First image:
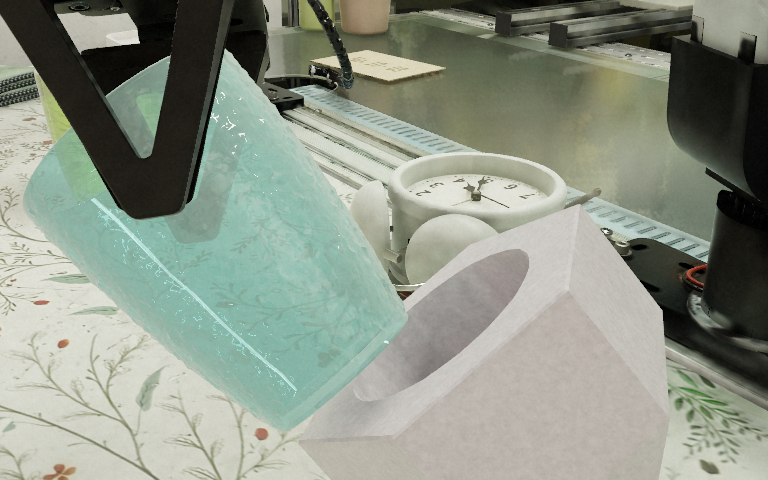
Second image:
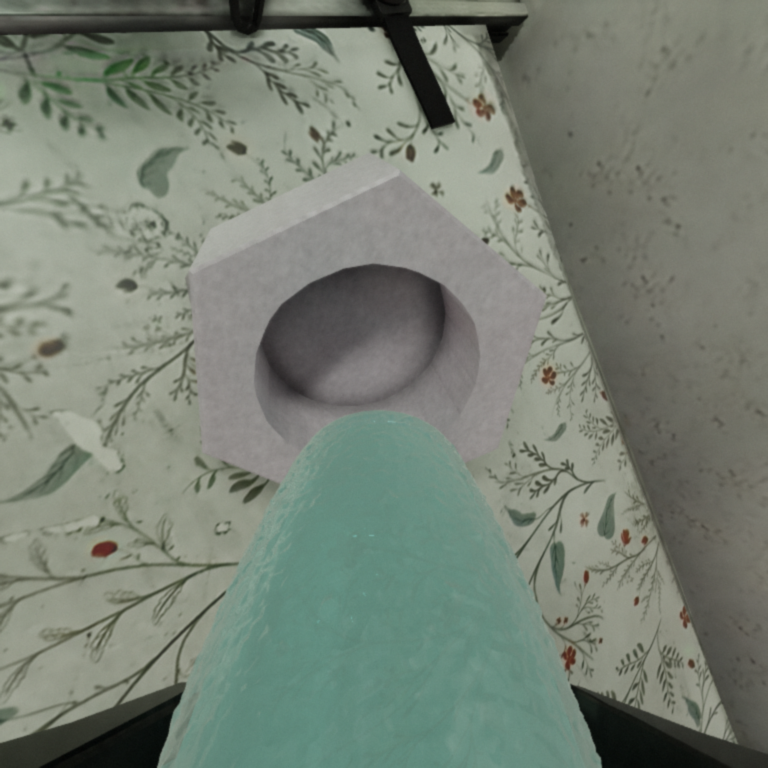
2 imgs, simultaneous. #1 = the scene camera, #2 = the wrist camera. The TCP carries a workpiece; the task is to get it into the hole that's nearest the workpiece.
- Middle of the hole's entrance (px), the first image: [439, 321]
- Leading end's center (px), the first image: [346, 374]
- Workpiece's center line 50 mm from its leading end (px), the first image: [237, 252]
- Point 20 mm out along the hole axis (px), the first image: [399, 273]
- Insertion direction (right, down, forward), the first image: [0.63, 0.76, 0.17]
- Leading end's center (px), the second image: [378, 473]
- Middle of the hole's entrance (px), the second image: [371, 376]
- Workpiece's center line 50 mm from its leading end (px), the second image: [378, 618]
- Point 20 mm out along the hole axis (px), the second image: [383, 413]
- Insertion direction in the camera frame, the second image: [-0.19, -0.51, 0.84]
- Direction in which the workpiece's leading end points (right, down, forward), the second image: [-0.01, -0.52, 0.85]
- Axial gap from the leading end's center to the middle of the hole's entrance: 7.6 mm
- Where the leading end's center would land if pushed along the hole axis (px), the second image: [374, 458]
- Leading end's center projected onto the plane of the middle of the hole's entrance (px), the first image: [362, 392]
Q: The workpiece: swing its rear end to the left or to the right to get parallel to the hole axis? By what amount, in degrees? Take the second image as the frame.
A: Right, 10 degrees
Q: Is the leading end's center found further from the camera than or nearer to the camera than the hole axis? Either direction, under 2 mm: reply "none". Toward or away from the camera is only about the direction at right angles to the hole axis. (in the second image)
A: Further
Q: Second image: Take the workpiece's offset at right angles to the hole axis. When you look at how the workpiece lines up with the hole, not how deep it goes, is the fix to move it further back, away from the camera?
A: No
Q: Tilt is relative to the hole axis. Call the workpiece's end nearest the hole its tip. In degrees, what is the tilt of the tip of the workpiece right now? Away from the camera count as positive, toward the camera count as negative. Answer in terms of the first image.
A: -10°
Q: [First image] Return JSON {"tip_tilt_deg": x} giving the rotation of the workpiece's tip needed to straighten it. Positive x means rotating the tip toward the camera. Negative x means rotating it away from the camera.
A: {"tip_tilt_deg": -10}
